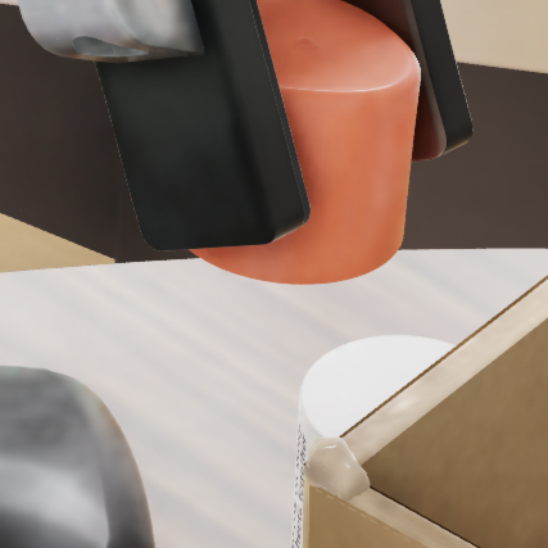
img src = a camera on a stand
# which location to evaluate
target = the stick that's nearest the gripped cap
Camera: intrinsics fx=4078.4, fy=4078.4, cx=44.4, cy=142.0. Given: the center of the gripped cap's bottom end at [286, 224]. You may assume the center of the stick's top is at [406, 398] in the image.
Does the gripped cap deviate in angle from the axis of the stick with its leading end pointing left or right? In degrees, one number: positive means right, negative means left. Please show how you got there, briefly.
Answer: Leading end at [286, 224]
20 mm back along its center line: [301, 77]
If it were straight, that would be at [293, 85]
The difference has a component of 6.8 px right
At about 8.6 px/mm, that's 6.8 / 8.6 = 0.8 mm
Its tail end leans asin(0.8 / 20) = 2° that way, so its leading end points left
Answer: -2

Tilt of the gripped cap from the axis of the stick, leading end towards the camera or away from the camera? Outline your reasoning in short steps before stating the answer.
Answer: If it were straight, the gripped cap would be seen about 54° from end-on
It's seen about 60° from end-on
Its tail end leans 60 - 54 = 6° away from the camera, so its leading end points towards the camera
Answer: Towards

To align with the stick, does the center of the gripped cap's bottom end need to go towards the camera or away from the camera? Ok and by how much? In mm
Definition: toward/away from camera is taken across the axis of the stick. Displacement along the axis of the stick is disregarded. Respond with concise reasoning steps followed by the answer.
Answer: Leading end at [286, 224], stick at [406, 398]
Gap along the axis ≈ 27.6 mm
Pushed straight on, it lands at [276, 406]
Its miss has a component of 16.8 px towards the camera
Scale that way ≈ 5.04 px/mm
Offset = 16.8 / 5.04 = 3.3 mm
Answer: Away, 3.3 mm

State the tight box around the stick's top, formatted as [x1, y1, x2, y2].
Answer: [300, 334, 511, 466]

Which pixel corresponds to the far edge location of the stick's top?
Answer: [409, 333]

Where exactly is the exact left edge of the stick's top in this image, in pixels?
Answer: [298, 391]

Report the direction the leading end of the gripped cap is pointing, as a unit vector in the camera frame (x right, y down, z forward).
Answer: [-0.06, 0.87, 0.49]

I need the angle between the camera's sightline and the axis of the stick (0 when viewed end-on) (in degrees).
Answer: 52 degrees

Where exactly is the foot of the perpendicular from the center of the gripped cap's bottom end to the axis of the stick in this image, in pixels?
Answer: [420, 217]
